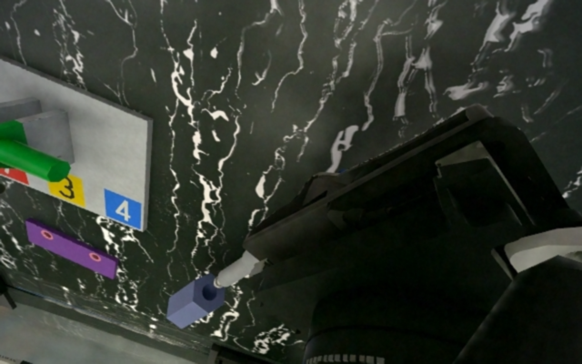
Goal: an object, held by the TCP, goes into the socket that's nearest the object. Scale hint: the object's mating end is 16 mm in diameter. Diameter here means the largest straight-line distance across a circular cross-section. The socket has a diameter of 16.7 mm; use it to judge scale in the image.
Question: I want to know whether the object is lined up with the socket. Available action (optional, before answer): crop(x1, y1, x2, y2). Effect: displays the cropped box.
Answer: crop(180, 230, 280, 330)
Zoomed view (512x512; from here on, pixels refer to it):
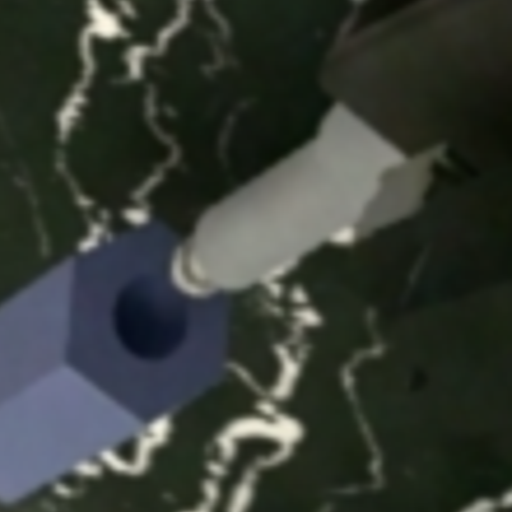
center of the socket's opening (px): [151, 316]
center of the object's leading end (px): [190, 272]
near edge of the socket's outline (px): [118, 338]
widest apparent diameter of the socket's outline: 87 px
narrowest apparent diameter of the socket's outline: 75 px
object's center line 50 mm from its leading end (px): [345, 174]
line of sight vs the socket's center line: 34.5°
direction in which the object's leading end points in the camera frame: [-0.69, 0.54, 0.48]
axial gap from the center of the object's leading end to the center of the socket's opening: 17.9 mm
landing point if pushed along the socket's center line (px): [140, 303]
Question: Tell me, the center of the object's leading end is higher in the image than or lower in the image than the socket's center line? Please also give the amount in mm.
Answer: higher, 3.3 mm
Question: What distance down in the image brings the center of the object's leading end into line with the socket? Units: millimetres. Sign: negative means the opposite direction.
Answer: 3.3
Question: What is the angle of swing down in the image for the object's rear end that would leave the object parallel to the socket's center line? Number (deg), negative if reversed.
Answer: -0.2
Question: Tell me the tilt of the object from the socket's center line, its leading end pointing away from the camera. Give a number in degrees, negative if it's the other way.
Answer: 1.0
